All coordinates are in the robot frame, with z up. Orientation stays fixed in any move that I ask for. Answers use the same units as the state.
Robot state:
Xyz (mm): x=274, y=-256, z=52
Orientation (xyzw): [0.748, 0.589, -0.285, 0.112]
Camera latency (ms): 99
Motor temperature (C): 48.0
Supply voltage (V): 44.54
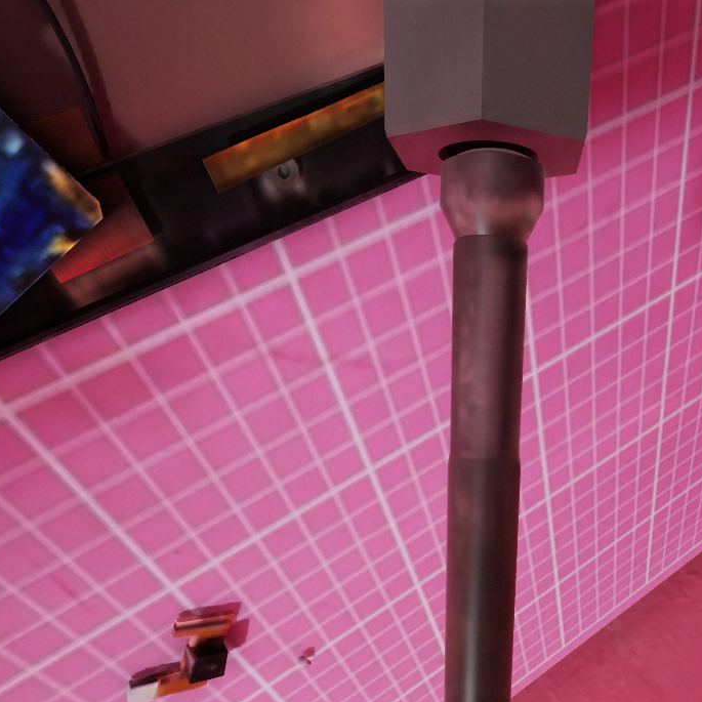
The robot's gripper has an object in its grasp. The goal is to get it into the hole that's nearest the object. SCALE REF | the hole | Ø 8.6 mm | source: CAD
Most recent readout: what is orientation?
[0.748, 0.589, -0.285, 0.112]
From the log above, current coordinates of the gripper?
x=274, y=-256, z=52
